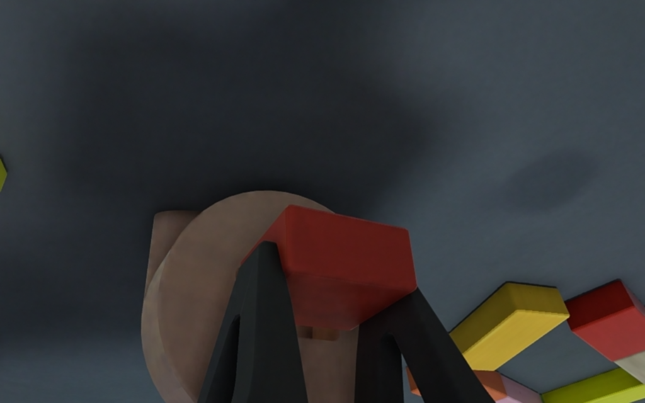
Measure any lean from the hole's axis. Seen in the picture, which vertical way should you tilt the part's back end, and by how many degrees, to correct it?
Down, 5°
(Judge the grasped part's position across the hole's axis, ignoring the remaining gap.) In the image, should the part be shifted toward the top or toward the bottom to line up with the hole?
Toward the top
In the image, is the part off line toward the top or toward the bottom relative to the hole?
Toward the bottom
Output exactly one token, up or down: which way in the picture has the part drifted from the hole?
down
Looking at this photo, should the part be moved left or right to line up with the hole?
It should be moved right.
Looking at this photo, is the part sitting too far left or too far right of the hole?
It's sitting too far left.
